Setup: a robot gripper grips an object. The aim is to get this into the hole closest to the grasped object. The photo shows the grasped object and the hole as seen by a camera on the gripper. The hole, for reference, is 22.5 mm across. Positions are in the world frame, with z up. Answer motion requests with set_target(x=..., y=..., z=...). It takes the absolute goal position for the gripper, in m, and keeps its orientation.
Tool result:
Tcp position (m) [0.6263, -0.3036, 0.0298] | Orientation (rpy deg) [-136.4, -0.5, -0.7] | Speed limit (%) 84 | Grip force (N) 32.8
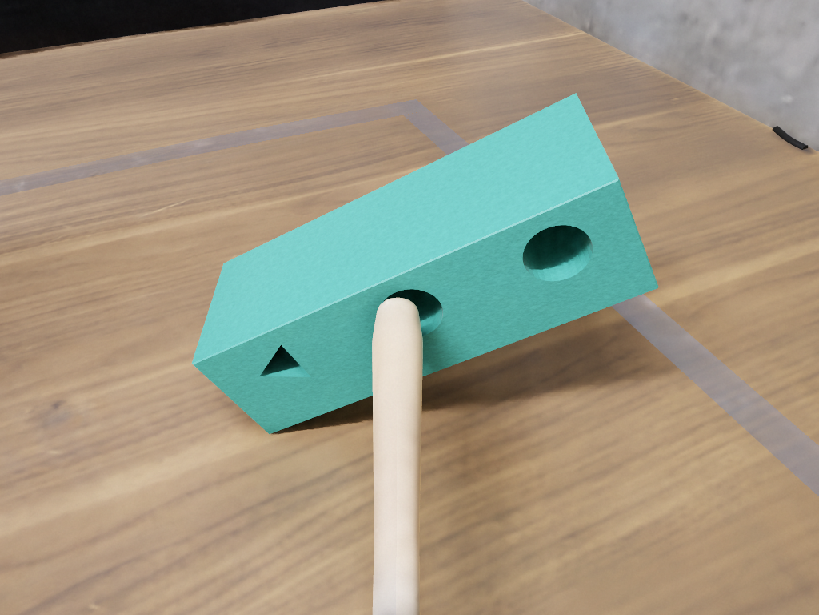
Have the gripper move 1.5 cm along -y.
set_target(x=0.6263, y=-0.3186, z=0.0298)

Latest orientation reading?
[-136.4, -0.5, -0.7]
